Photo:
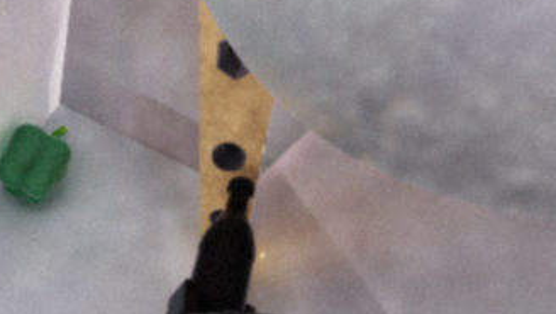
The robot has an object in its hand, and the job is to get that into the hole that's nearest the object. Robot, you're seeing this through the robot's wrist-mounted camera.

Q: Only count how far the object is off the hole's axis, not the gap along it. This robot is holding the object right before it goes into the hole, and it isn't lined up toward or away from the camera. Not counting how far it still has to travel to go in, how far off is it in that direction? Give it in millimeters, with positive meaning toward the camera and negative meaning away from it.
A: -7.1 mm
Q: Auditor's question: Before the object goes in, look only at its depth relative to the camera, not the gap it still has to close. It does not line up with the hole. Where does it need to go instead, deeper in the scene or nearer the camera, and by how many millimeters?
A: Nearer the camera, 7.1 mm
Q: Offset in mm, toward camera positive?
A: -7.1 mm
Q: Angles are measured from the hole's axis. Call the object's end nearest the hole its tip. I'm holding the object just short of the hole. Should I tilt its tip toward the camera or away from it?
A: Away from the camera.
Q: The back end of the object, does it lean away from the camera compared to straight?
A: Yes
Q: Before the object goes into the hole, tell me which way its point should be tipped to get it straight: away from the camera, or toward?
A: Away
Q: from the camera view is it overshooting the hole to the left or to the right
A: to the right
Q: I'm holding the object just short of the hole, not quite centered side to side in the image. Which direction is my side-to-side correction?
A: Leftward.
